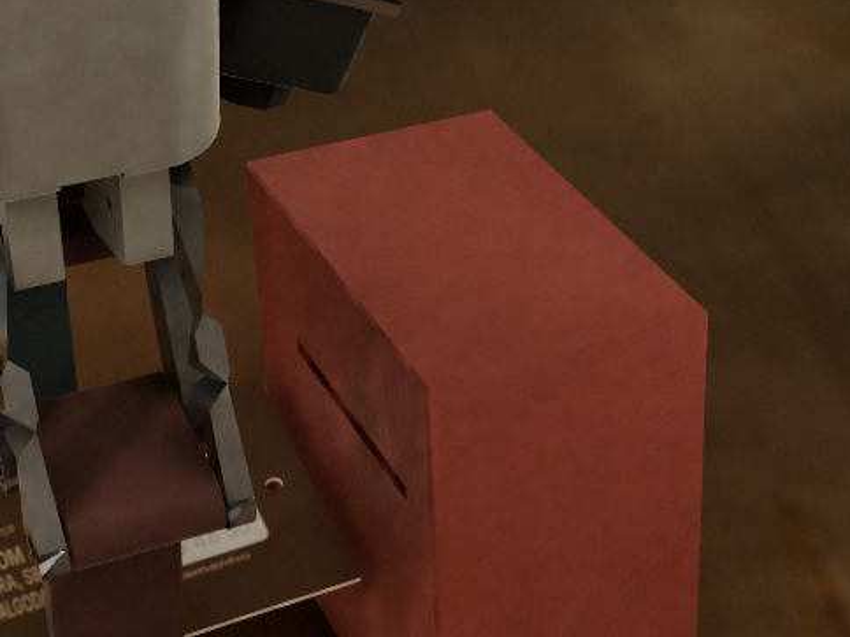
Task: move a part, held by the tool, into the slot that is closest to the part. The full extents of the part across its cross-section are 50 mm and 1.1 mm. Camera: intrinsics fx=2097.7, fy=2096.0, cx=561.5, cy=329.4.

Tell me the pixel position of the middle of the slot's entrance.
(349, 415)
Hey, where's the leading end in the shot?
(307, 475)
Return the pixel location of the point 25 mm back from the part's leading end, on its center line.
(177, 515)
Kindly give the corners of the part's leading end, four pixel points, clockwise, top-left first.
(258, 378), (360, 577), (360, 581), (258, 381)
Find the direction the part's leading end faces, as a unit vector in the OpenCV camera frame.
[0.89, -0.26, 0.38]
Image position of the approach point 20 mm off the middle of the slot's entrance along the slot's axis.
(238, 445)
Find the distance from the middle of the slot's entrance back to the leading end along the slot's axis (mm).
3.2
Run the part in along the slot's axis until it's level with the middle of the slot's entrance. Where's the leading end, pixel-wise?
(323, 471)
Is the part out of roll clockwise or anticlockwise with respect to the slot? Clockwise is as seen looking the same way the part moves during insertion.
clockwise
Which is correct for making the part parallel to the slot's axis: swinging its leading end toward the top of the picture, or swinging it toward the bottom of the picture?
down
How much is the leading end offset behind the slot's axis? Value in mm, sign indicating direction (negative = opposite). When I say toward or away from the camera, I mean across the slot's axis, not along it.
26.6
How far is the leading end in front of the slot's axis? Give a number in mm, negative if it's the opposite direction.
-26.6
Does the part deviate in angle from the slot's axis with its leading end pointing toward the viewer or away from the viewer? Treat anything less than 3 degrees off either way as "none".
none
